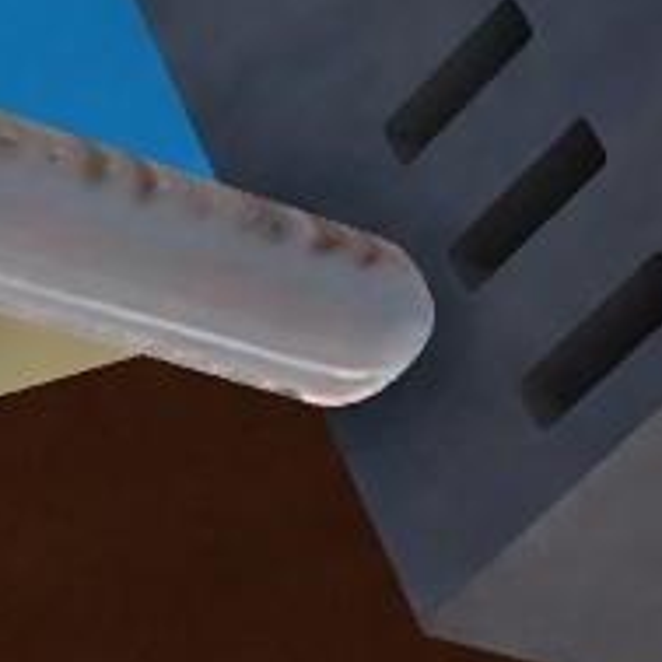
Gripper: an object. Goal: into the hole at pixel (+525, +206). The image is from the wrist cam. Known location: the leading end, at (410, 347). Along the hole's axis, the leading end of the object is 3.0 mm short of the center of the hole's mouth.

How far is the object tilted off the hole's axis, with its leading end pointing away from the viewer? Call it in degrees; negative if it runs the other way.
1

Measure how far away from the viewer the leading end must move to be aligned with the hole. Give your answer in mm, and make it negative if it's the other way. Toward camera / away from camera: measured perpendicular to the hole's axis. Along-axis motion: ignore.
-2.0

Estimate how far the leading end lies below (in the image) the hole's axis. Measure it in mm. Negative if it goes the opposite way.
9.2

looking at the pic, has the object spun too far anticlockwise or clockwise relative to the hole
anticlockwise
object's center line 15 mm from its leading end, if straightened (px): (204, 282)
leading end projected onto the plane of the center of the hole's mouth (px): (449, 359)
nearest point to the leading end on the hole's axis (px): (487, 192)
